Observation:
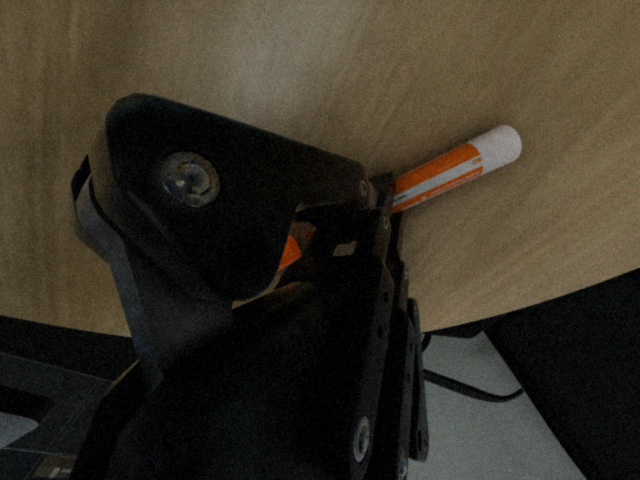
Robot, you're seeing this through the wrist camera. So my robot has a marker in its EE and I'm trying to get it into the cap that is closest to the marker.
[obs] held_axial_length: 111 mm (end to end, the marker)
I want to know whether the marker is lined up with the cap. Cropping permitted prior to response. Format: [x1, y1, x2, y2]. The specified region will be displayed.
[250, 190, 350, 290]
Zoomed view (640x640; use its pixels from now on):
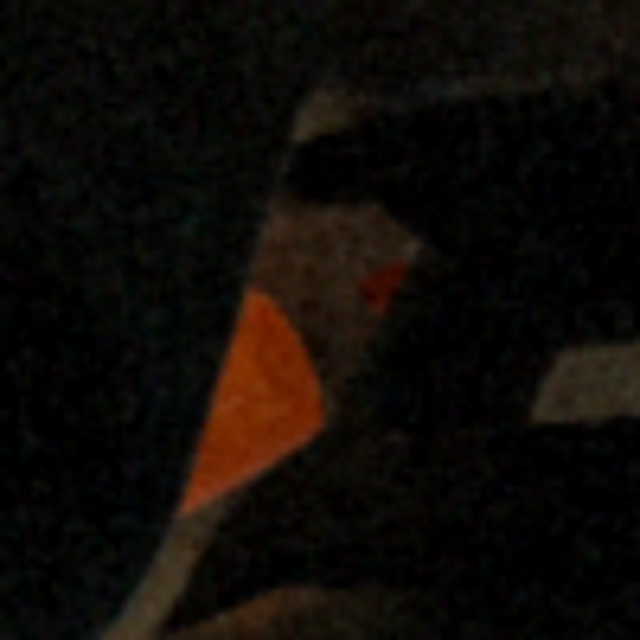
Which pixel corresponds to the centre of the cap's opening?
[283, 361]
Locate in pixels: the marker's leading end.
[363, 304]
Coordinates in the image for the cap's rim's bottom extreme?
[313, 424]
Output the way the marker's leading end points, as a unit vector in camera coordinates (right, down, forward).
[-0.89, 0.42, 0.19]
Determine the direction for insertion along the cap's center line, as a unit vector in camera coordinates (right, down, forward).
[-0.89, 0.42, 0.18]
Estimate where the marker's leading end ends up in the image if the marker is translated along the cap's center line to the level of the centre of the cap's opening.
[282, 342]
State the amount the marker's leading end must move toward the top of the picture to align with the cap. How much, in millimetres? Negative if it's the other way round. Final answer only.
-1.6
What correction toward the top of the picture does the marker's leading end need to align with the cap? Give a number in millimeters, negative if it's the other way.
-1.6
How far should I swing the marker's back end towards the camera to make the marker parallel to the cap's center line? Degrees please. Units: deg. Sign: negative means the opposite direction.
-1
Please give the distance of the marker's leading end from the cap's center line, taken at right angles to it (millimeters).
2.6 mm
